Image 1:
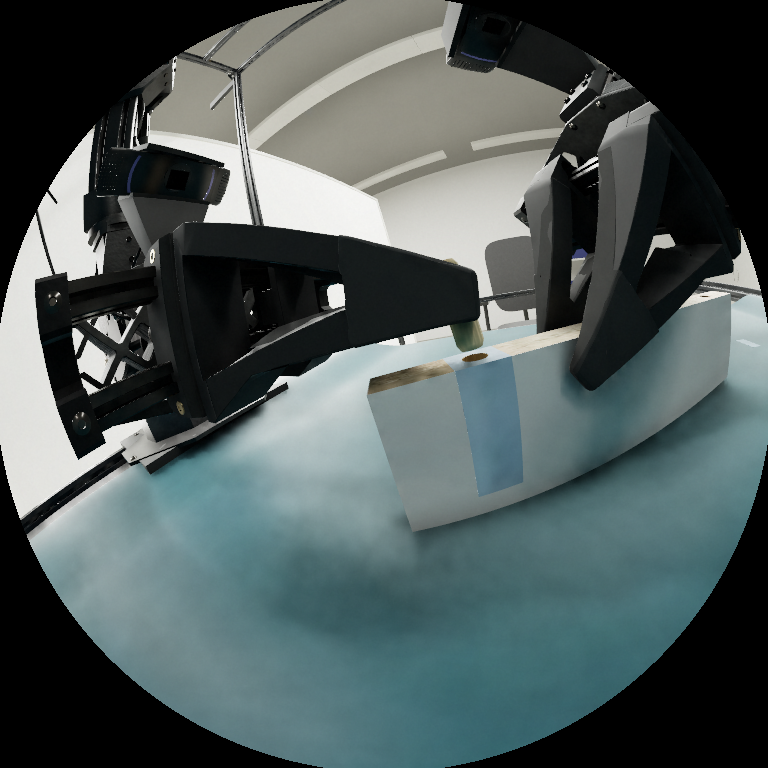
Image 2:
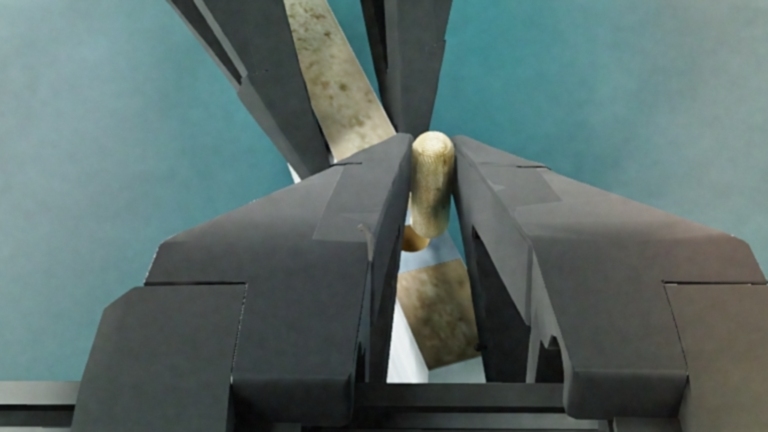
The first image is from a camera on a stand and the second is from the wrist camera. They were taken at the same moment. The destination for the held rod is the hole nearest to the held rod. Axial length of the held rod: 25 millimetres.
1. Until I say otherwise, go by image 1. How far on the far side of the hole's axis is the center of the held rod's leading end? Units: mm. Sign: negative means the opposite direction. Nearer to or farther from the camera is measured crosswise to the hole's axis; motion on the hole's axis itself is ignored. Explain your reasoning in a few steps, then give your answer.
Image 1: bottom at (471, 347), hole at (475, 357)
Image 2: bottom at (429, 226), hole at (410, 238)
Let g be the gap along the axis, d the offset away from image 1's camera, and s the offset to the right in image 1
s ≈ -0.4 mm
In image 1 it looks 2.7 mm out along the axis: 0.97 g + 0.26 d = 2.7
In image 2 it looks 3.8 mm across the axis (right is positive): -1.0 d - 0.09 s = 3.8
Solving: g = 3.8 mm, d = -3.8 mm
Final answer: -3.8
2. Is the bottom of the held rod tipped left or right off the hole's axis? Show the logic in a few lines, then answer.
Bottom at (471, 347)
10 mm back along its center line: (460, 313)
If it were straight, that would be at (464, 312)
The difference has a component of 4.1 px left
At about 3.65 px/mm, that's 4.1 / 3.65 = 1.1 mm
Its tail end leans asin(1.1 / 10) = 6° that way, so its bottom points right
Final answer: right
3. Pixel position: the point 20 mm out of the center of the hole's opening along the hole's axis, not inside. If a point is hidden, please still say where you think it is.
(460, 289)
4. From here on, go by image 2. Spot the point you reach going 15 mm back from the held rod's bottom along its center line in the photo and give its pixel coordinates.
(431, 178)
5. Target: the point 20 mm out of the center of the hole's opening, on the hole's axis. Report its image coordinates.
(412, 167)
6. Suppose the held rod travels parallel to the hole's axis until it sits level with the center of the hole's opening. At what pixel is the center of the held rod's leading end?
(429, 239)
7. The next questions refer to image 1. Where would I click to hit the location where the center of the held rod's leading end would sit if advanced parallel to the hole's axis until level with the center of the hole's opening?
(474, 361)
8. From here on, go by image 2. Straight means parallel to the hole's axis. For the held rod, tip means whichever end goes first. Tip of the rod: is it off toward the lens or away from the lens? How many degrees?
Away from the lens, 6°
